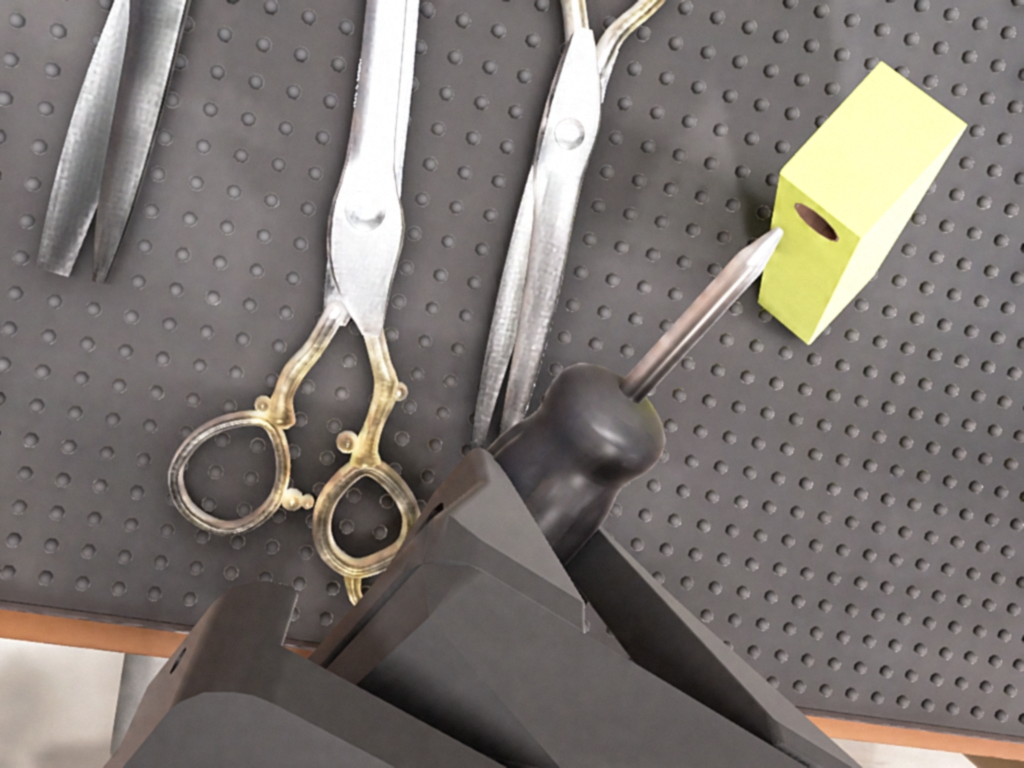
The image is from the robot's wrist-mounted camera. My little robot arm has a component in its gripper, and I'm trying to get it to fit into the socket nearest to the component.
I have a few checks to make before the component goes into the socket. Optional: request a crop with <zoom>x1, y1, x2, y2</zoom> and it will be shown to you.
<zoom>640, 100, 940, 400</zoom>
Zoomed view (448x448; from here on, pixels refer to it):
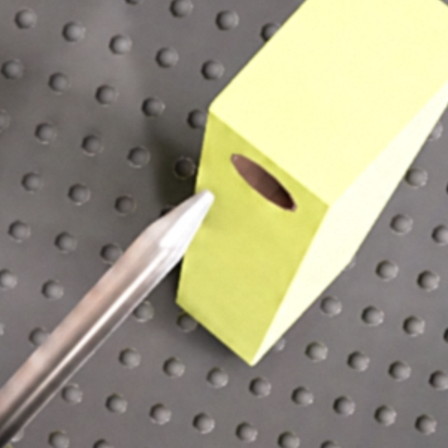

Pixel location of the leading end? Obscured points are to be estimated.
(210, 192)

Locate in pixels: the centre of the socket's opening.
(263, 182)

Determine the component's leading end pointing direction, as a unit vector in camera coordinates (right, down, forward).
[0.60, -0.70, -0.38]

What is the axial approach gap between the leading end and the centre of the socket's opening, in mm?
5.4

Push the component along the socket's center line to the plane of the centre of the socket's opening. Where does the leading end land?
(245, 153)

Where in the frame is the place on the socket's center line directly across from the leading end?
(228, 220)

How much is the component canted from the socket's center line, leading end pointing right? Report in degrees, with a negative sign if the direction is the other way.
0

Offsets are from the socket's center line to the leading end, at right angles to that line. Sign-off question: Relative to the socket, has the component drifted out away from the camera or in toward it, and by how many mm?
In toward the camera, 3.8 mm

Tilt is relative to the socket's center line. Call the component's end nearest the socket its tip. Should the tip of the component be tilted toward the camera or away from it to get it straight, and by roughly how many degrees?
Away from the camera, 20°

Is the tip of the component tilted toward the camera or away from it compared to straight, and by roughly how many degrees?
Toward the camera, 20°

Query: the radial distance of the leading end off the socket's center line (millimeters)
5.2
